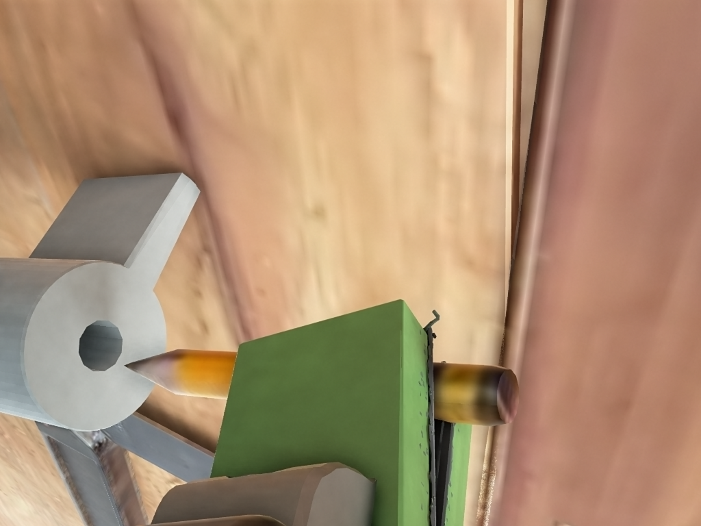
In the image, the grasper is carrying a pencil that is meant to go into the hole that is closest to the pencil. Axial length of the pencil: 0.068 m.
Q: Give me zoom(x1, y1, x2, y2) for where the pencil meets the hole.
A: zoom(40, 230, 250, 440)
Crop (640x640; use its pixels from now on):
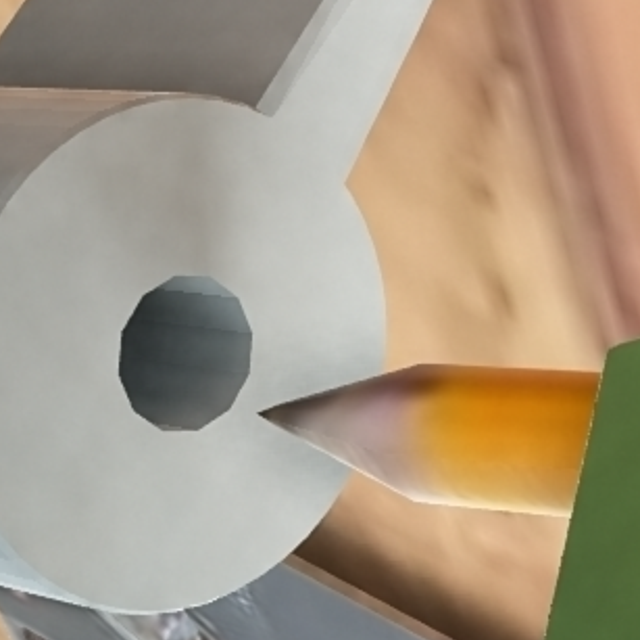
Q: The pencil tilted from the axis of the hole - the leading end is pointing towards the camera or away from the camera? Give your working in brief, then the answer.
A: If it were straight, the pencil would be seen about 38° from end-on
It's seen about 40° from end-on
Its rear end leans 40 - 38 = 2° away from the camera, so its leading end points towards the camera
Answer: towards
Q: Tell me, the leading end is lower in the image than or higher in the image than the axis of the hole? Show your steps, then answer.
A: Leading end at (256, 413), hole at (187, 353)
Gap along the axis ≈ 4.3 mm
Pushed straight in, it lands at (207, 406)
Its miss has a component of 49.2 px down in the image
Scale that way ≈ 18.52 px/mm
Offset = 49.2 / 18.52 = 2.7 mm
Answer: lower
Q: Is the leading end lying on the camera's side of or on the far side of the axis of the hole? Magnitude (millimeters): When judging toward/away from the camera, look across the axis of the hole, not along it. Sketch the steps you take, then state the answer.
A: Leading end at (256, 413), hole at (187, 353)
Gap along the axis ≈ 4.3 mm
Pushed straight in, it lands at (207, 406)
Its miss has a component of 30.3 px away from the camera
Scale that way ≈ 15.18 px/mm
Offset = 30.3 / 15.18 = 2.0 mm
Answer: 2.0 mm to the far side
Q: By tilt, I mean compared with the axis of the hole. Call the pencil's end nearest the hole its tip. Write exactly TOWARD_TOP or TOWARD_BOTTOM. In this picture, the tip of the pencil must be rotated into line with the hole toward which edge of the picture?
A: TOWARD_TOP
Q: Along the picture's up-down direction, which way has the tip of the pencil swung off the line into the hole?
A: Downward
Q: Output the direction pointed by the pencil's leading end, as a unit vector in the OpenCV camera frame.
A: [-0.82, 0.02, 0.57]
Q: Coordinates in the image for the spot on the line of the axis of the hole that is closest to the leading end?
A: (235, 360)
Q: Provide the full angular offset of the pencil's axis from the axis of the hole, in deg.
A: 3
